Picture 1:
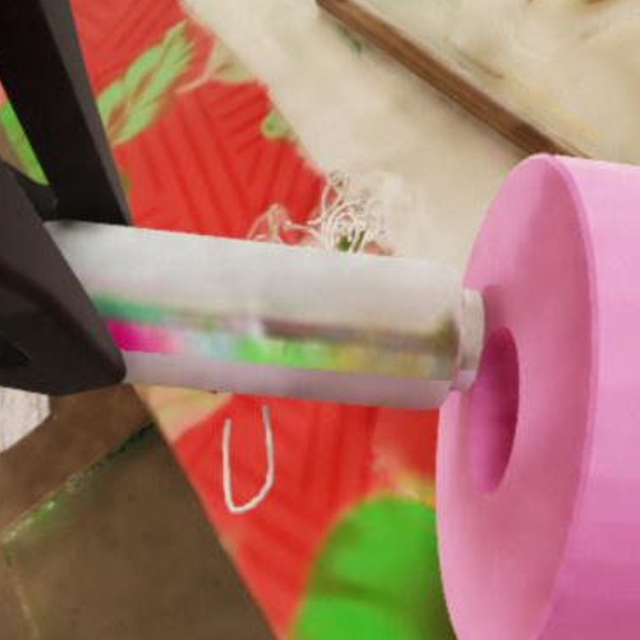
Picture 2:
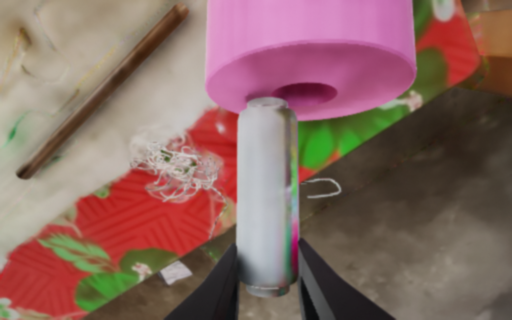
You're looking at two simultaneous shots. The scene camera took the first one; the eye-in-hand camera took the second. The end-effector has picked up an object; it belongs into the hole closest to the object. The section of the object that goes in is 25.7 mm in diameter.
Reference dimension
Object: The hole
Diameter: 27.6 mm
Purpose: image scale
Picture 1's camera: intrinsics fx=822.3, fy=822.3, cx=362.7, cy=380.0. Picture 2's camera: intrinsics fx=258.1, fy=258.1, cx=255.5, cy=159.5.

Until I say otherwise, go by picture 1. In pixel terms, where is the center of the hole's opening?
(492, 410)
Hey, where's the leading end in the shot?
(470, 341)
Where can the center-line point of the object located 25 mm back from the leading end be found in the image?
(327, 326)
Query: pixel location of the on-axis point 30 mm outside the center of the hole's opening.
(307, 391)
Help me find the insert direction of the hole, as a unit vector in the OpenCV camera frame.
[0.99, 0.10, 0.12]
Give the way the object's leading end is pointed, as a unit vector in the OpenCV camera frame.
[0.99, 0.10, 0.11]
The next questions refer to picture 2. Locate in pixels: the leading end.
(267, 104)
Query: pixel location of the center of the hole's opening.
(303, 95)
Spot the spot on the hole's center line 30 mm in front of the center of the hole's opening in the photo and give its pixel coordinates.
(304, 167)
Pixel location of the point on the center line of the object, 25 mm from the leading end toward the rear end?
(267, 161)
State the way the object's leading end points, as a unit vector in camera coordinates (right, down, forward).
[0.00, -0.99, 0.10]
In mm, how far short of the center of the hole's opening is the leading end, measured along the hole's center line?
2.3 mm
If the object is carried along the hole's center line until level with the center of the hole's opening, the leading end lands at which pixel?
(267, 99)
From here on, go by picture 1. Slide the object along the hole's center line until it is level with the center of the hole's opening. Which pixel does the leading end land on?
(482, 342)
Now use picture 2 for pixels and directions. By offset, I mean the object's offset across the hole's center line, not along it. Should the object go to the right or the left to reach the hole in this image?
The right
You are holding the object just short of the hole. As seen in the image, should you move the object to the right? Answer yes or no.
Yes
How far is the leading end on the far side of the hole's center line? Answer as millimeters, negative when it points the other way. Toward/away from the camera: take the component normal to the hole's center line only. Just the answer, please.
2.5
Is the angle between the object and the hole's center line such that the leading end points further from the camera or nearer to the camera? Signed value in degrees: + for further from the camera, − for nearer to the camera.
0
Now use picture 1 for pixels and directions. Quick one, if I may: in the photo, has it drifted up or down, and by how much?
Up, 11.1 mm
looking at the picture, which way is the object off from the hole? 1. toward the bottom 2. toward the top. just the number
2
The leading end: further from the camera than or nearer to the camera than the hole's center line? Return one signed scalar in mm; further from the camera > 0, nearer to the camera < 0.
10.6
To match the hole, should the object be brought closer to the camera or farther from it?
Closer
